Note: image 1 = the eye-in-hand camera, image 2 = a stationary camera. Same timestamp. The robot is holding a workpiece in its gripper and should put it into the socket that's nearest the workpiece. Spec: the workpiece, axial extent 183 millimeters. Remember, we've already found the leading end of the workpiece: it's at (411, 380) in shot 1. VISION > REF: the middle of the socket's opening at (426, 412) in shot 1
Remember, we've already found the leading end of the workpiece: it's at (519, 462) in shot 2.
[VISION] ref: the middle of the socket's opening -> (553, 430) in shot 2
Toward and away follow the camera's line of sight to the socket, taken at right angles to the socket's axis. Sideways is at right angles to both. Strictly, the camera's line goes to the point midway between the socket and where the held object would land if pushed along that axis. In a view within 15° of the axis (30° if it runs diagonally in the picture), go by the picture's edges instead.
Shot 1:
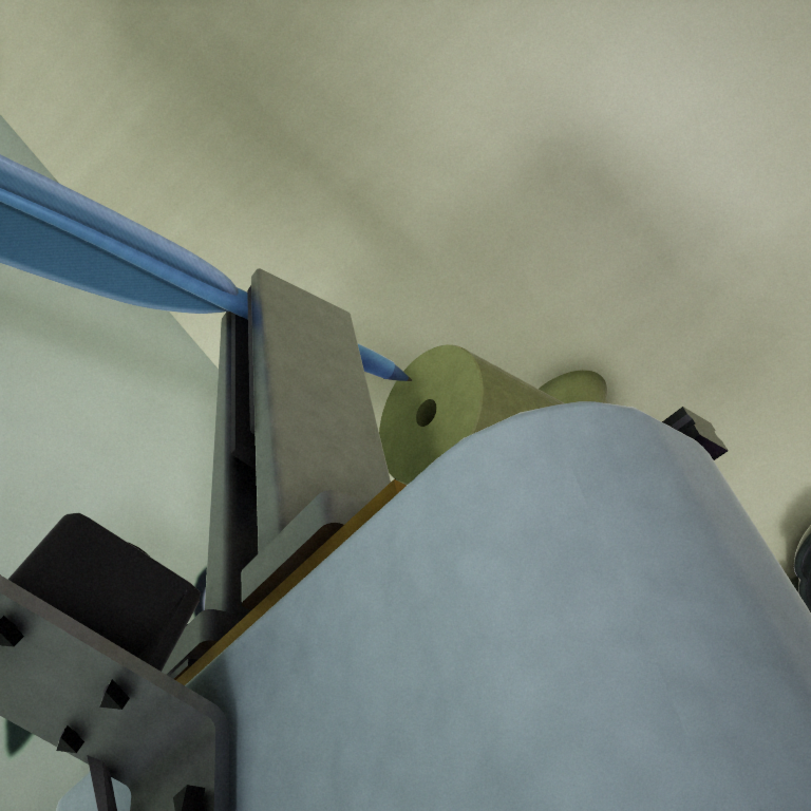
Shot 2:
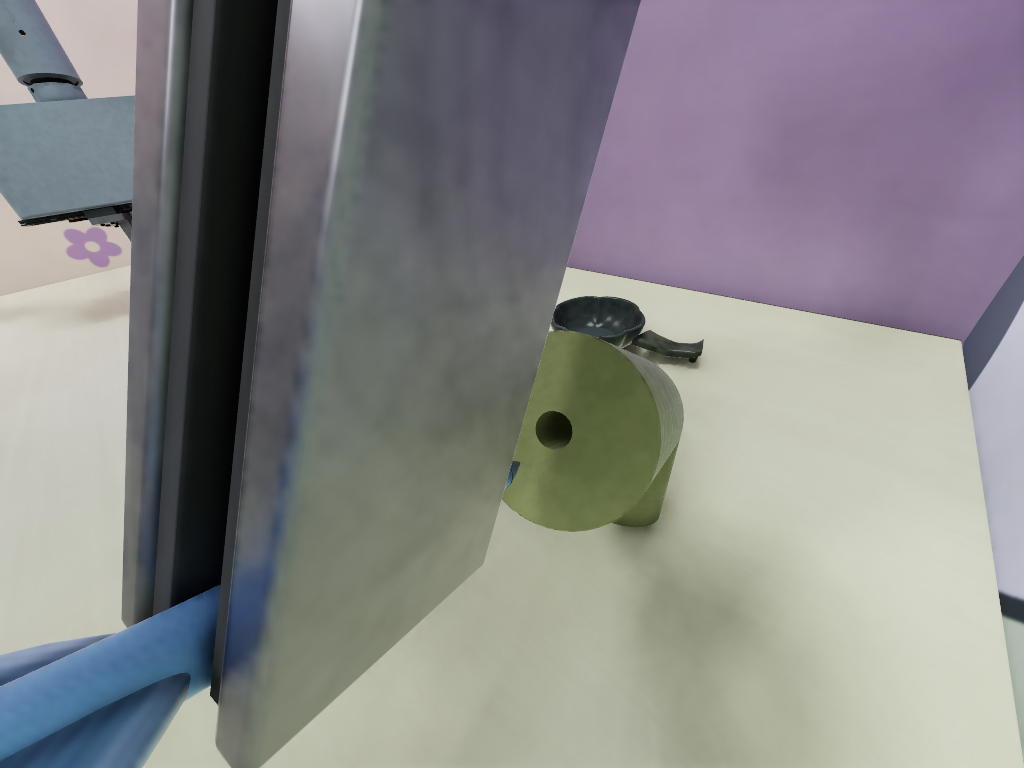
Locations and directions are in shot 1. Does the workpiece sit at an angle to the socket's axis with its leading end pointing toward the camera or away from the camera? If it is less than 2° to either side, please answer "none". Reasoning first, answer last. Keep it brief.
If it were straight, the workpiece would be seen about 54° from end-on
It's seen about 59° from end-on
Its rear end leans 59 - 54 = 5° away from the camera, so its leading end points toward the camera
Answer: toward
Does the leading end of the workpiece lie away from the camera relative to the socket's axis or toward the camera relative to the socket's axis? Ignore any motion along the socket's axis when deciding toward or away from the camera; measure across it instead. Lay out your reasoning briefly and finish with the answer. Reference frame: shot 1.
Shot 1: leading end at (411, 380), socket at (426, 412)
Shot 2: leading end at (519, 462), socket at (553, 430)
Let g be the gap along the axis, d the offset away from shot 1's camera, and s the offset downward in shot 1
s ≈ -7.2 mm
In shot 1 it looks 8.2 mm out along the axis: 0.79 g + 0.62 d + 0.01 s = 8.2
In shot 2 it looks 5.0 mm across the axis (down is positive): 1.0 d - 0.05 s = 5.0
Solving: g = 6.8 mm, d = 4.6 mm
Answer: away
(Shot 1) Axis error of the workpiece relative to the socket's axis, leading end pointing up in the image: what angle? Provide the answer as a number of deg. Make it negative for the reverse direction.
1
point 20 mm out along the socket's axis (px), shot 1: (377, 390)
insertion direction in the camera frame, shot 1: [0.74, 0.33, 0.59]
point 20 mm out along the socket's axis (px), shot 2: (510, 441)
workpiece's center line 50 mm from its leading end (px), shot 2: (299, 591)
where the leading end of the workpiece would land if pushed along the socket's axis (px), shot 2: (532, 457)
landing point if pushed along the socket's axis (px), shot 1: (427, 388)
